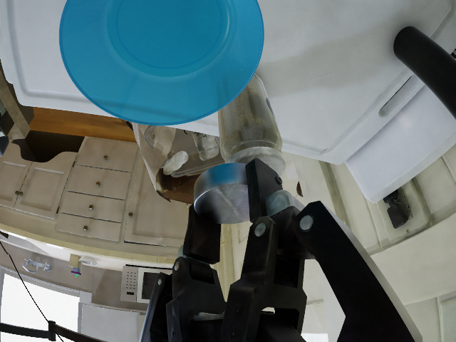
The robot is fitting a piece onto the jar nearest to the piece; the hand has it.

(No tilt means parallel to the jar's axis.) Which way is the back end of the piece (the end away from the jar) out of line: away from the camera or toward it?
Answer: Toward it
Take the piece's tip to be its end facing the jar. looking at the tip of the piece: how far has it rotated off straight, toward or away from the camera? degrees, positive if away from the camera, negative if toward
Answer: +7°
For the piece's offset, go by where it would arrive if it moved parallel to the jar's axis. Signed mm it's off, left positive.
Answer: 16 mm
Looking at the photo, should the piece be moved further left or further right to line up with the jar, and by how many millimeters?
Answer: Further right, 16 mm
